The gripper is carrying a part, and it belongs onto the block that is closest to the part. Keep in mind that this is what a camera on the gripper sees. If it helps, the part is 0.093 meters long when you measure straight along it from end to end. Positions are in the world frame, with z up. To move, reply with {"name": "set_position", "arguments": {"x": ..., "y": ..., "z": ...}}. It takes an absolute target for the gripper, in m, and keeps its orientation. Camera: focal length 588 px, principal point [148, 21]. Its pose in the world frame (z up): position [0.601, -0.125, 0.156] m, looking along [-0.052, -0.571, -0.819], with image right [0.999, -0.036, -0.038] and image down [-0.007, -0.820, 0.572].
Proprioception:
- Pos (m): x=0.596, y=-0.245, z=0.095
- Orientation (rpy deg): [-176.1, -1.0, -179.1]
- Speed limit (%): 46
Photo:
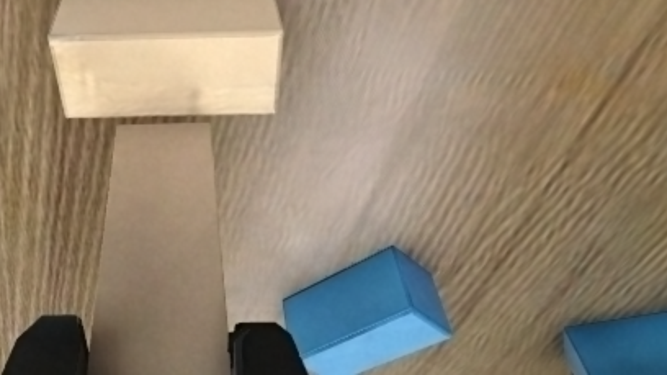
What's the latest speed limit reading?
46%

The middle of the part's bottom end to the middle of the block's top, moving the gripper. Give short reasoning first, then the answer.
Now at x=0.596, y=-0.245, z=0.095
Move by x=0.001, y=0.025, z=-0.003
x: 0.596 + 0.001 = 0.597
y: -0.245 + 0.025 = -0.220
z: 0.095 - 0.003 = 0.092
=> {"name": "set_position", "arguments": {"x": 0.597, "y": -0.220, "z": 0.092}}

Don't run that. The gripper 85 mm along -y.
{"name": "set_position", "arguments": {"x": 0.596, "y": -0.330, "z": 0.095}}
